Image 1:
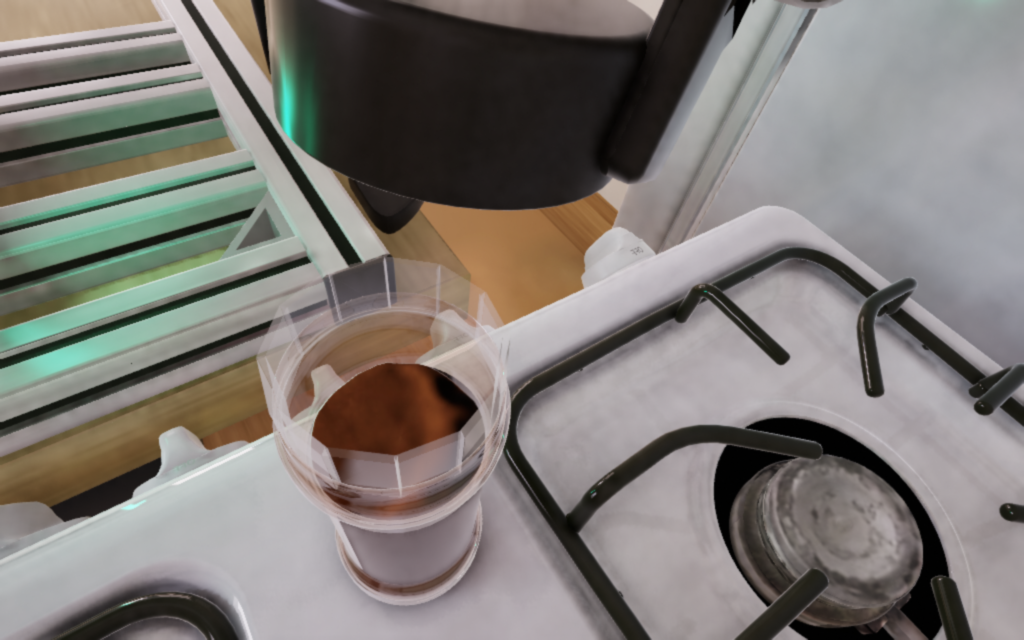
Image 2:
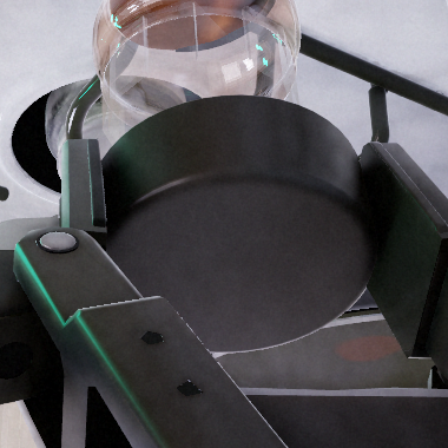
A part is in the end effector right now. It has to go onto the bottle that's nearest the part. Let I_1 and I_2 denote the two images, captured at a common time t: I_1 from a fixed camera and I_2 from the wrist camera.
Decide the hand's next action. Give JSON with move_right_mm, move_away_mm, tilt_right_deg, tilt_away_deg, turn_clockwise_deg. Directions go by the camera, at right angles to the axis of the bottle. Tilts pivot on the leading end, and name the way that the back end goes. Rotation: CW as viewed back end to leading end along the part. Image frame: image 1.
{"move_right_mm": -11.8, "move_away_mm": -16.9, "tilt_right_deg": -6, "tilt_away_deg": -10, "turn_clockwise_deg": 0}
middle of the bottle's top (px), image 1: [389, 345]
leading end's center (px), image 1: [456, 122]
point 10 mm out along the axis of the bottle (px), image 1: [385, 310]
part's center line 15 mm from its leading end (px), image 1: [470, 10]
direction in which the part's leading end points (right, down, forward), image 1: [-0.20, 0.73, 0.66]
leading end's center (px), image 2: [223, 198]
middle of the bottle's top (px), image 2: [199, 121]
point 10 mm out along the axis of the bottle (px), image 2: [202, 158]
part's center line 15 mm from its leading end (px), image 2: [229, 258]
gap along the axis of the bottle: 33.8 mm
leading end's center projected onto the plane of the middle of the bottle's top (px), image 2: [212, 60]
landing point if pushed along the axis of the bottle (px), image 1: [450, 273]
